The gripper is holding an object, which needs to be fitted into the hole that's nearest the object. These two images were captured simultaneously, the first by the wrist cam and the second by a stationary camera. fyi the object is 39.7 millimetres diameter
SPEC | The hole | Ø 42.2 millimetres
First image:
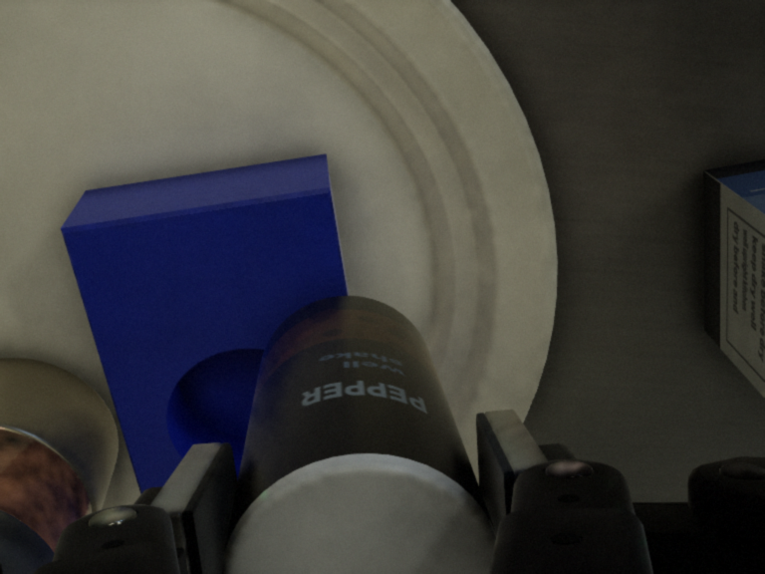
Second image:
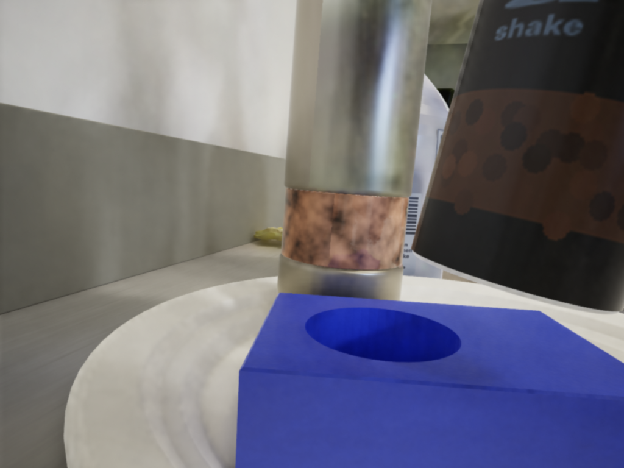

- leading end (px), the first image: (346, 378)
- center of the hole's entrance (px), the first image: (249, 420)
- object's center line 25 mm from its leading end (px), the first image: (350, 420)
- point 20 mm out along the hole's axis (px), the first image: (245, 465)
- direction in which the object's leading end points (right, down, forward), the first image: [-0.07, -0.25, 0.97]
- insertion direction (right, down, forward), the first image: [-0.09, -0.41, 0.91]
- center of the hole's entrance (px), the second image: (381, 330)
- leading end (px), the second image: (505, 278)
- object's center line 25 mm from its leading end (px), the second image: (543, 158)
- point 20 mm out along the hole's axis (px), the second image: (386, 259)
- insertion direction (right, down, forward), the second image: [-0.06, 0.99, 0.12]
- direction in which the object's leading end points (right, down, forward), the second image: [-0.23, 0.96, 0.13]
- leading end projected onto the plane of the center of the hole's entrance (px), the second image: (494, 381)
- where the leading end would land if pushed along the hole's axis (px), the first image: (342, 333)
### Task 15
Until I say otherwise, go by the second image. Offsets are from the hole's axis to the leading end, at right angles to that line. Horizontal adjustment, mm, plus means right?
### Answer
-27 mm
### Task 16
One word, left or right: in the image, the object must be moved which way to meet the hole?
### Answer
left
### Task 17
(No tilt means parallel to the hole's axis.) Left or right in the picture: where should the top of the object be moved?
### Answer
Left
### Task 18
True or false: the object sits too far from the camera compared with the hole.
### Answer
False
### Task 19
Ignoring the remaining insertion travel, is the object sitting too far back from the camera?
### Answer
No.
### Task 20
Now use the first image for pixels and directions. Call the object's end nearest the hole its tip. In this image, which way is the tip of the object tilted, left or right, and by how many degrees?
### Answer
Right, 1.5 degrees
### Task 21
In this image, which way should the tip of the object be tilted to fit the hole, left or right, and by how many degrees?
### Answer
Left, 1.5 degrees
